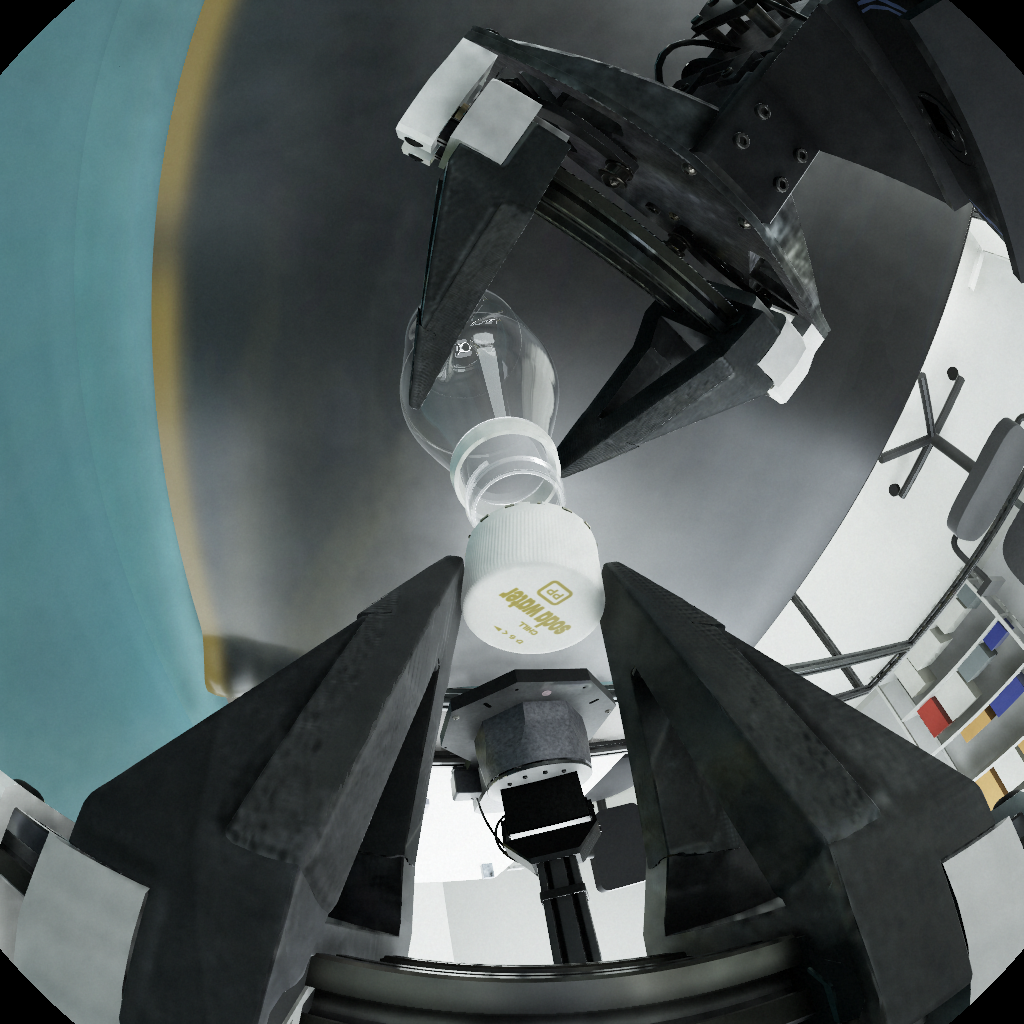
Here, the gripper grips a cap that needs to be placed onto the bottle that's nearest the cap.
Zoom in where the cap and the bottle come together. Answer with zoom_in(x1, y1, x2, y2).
zoom_in(390, 460, 660, 730)
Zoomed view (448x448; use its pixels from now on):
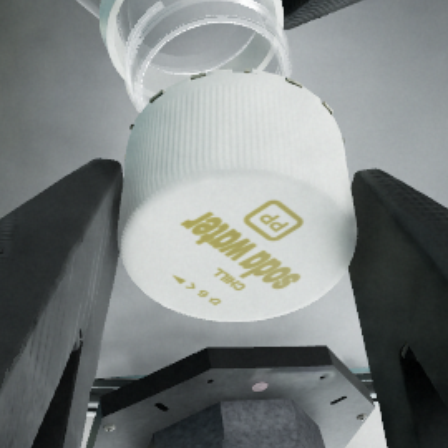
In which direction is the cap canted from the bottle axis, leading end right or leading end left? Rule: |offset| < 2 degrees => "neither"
right
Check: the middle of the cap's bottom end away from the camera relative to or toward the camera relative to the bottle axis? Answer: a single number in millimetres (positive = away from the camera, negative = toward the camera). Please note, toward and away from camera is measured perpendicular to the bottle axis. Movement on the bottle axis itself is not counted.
2.4
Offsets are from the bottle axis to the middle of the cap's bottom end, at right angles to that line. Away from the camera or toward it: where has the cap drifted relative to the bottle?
Away from it
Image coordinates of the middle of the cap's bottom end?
[235, 156]
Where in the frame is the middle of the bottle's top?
[213, 85]
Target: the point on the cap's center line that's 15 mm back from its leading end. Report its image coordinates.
[237, 236]
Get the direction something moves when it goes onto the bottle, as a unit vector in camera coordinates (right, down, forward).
[-0.17, -0.57, 0.80]
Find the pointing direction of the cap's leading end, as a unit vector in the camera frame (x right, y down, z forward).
[0.01, -0.60, 0.80]
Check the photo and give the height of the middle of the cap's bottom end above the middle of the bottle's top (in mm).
14.1 mm
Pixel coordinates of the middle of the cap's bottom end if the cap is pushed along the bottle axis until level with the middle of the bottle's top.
[216, 97]
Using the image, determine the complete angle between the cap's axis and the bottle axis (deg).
11 degrees
